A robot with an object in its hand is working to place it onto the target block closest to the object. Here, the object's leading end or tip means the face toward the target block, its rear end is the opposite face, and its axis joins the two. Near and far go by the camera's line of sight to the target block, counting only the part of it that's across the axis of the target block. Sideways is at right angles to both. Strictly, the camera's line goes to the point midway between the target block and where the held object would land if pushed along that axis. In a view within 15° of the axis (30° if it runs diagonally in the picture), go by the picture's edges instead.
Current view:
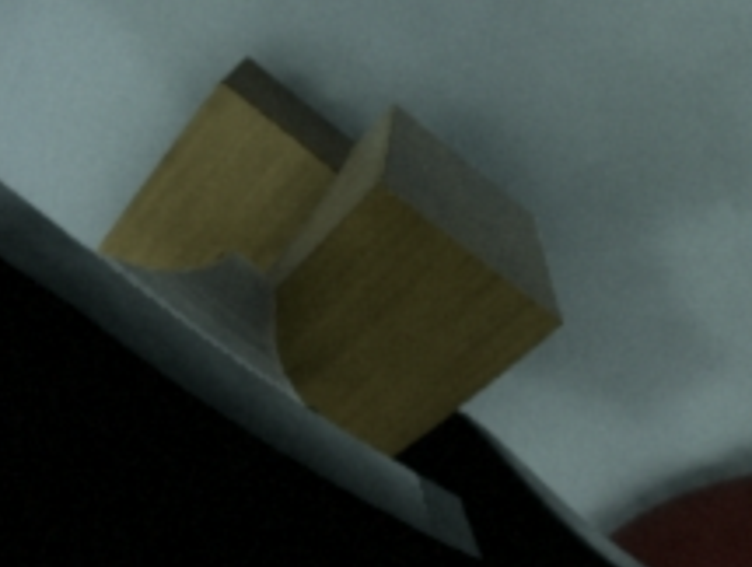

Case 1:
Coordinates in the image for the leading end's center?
x=346, y=284
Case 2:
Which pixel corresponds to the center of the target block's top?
x=193, y=253
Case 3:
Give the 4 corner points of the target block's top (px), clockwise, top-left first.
x=220, y=76, x=365, y=192, x=177, y=383, x=61, y=296
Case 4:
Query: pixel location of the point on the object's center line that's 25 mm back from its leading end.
x=323, y=385
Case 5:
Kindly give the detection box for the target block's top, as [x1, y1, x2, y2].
[61, 76, 365, 383]
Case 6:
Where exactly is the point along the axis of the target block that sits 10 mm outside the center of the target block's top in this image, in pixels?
x=172, y=285
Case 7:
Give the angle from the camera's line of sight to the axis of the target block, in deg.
38 degrees
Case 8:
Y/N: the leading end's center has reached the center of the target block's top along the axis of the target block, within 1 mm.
Yes
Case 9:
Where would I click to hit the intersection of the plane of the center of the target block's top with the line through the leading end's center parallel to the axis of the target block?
x=347, y=281
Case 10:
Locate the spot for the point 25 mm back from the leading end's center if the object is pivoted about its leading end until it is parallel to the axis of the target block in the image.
x=320, y=387
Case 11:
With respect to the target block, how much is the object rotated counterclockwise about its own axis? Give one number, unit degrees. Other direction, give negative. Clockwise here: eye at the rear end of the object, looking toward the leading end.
0
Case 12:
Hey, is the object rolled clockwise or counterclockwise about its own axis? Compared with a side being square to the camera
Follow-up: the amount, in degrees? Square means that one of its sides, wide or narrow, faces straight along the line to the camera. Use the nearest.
Clockwise, 28 degrees
